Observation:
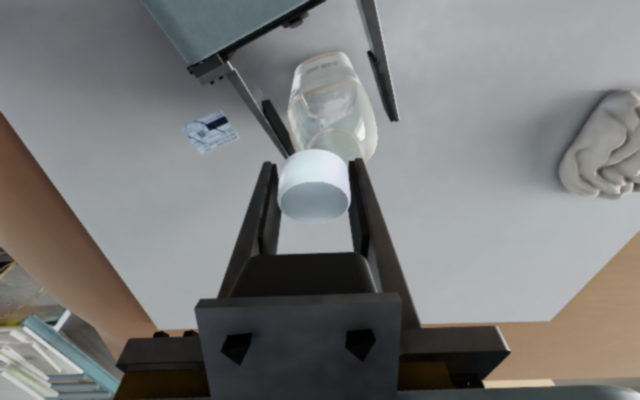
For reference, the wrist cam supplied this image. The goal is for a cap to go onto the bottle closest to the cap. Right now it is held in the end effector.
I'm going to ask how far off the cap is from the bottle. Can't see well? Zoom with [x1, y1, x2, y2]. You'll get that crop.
[250, 70, 420, 240]
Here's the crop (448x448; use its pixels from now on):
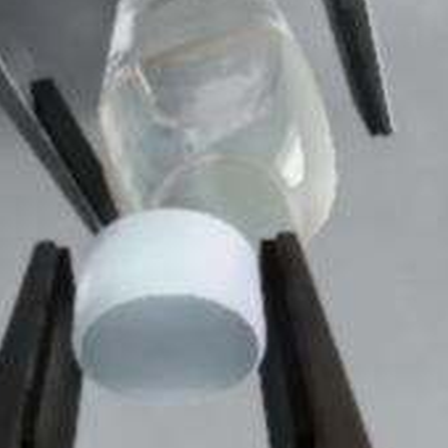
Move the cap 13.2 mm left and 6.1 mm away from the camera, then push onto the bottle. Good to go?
Not yet. That move goes the wrong way. Swing the cap's back end 13 deg towards the camera, pivoting on its leading end. Shift the cap 13.2 mm right and 6.1 mm away from the camera. Then guide it straight on.
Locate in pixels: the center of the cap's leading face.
(169, 277)
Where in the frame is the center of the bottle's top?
(229, 272)
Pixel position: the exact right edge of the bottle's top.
(303, 266)
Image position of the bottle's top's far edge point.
(232, 331)
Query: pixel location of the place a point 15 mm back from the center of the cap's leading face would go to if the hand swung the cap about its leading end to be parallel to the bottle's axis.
(169, 319)
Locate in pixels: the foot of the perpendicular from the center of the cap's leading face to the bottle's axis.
(232, 296)
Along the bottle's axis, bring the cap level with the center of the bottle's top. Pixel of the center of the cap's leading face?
(168, 253)
